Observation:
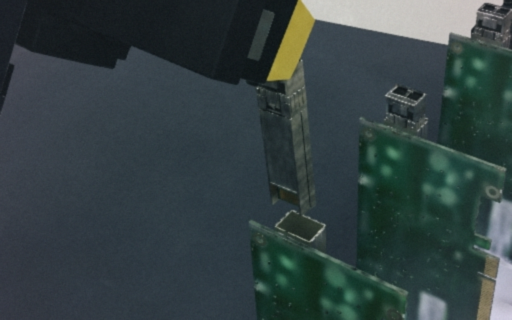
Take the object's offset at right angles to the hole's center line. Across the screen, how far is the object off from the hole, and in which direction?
2.0 mm to the left
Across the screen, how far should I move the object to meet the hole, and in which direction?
2.0 mm to the right
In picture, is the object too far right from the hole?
No
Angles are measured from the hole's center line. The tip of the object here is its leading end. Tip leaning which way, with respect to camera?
Toward the camera.
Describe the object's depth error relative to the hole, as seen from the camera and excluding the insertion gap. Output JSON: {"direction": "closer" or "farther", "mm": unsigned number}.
{"direction": "farther", "mm": 1.8}
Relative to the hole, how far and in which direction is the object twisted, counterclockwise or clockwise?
It's twisted 3° clockwise.
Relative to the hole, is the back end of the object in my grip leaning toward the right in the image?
No
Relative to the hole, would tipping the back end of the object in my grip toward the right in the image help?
Yes
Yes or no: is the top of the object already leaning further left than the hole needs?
yes
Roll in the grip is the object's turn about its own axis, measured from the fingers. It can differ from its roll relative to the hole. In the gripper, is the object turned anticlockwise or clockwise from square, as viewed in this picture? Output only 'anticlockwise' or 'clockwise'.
anticlockwise
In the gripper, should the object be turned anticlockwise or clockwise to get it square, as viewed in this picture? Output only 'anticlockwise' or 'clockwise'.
clockwise
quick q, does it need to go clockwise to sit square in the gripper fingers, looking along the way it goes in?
yes
